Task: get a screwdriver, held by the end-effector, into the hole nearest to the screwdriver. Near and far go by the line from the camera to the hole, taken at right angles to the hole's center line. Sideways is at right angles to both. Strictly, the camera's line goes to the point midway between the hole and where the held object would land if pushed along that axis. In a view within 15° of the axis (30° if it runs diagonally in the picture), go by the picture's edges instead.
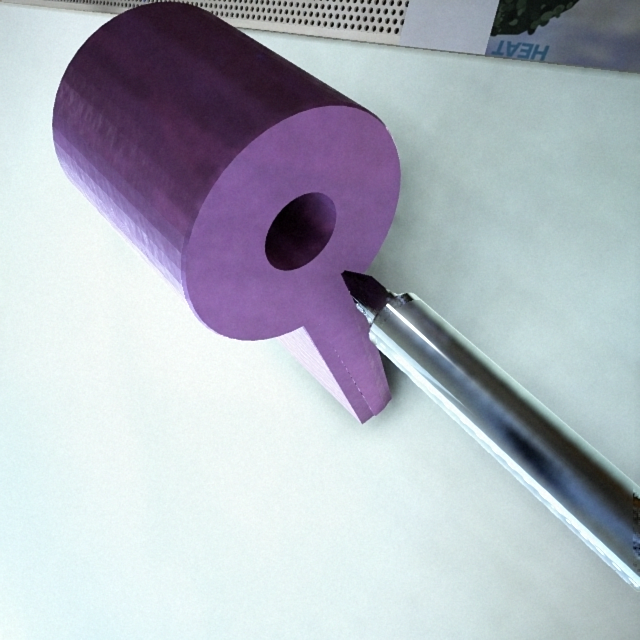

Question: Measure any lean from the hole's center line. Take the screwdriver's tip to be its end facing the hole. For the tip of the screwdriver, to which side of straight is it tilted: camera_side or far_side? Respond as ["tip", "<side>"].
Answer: ["tip", "camera_side"]
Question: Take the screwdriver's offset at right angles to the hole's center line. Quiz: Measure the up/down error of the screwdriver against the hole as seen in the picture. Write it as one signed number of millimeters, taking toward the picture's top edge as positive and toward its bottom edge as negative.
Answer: -0.7 mm
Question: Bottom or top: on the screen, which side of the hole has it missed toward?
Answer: bottom
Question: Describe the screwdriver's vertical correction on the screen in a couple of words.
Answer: Move it up
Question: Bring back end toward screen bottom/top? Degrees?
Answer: Toward screen top, 2°
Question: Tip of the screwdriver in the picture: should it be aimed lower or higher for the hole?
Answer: lower
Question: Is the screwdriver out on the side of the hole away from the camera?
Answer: Yes
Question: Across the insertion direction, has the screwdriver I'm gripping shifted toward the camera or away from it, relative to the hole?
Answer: It has shifted away from the camera.
